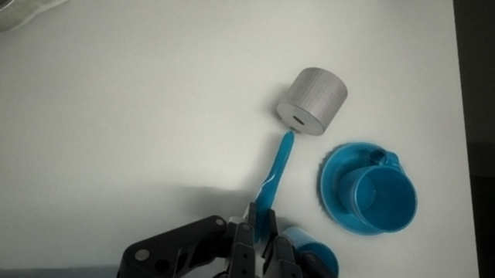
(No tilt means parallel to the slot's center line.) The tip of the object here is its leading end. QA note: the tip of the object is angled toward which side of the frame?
Left

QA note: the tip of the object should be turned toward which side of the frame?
Right
